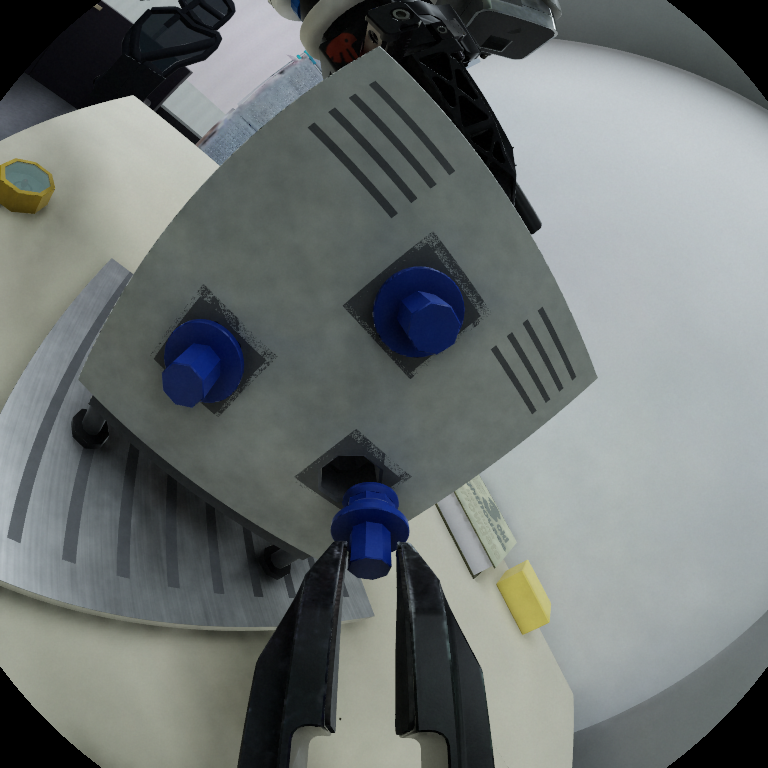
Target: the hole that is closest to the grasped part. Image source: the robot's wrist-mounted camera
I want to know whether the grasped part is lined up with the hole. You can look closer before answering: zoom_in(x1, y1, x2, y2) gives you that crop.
zoom_in(240, 370, 450, 580)
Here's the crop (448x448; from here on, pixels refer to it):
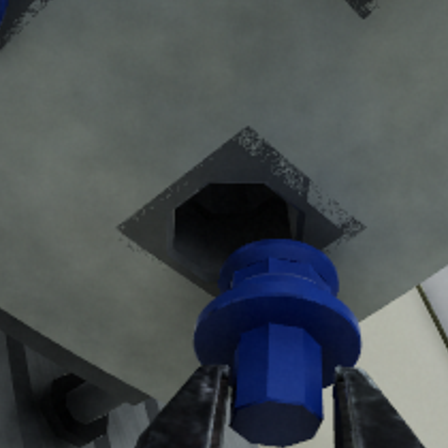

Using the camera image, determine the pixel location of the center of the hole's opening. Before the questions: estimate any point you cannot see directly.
(234, 234)

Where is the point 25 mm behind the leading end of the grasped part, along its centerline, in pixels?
(276, 406)

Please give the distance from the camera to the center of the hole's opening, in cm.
10.7 cm

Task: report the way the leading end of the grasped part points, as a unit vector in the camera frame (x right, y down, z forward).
[-0.02, -0.41, 0.91]

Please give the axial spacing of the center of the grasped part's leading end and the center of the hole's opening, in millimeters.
3.3 mm

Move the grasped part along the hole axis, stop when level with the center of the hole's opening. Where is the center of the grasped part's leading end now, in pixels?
(276, 258)

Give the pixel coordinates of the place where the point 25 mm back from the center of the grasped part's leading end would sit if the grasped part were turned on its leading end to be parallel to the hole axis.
(298, 408)

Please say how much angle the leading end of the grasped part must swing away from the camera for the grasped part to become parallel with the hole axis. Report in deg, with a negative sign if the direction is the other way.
-2

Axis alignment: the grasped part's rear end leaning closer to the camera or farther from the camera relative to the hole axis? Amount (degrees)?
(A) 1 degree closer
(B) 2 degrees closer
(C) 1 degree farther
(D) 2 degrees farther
B

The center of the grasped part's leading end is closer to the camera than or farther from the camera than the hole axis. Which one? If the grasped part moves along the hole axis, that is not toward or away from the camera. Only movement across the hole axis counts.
Farther

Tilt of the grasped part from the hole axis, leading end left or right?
Right

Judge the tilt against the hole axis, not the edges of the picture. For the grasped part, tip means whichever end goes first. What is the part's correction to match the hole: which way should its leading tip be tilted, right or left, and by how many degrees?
Left, 6 degrees

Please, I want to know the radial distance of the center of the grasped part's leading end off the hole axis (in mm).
8.5 mm
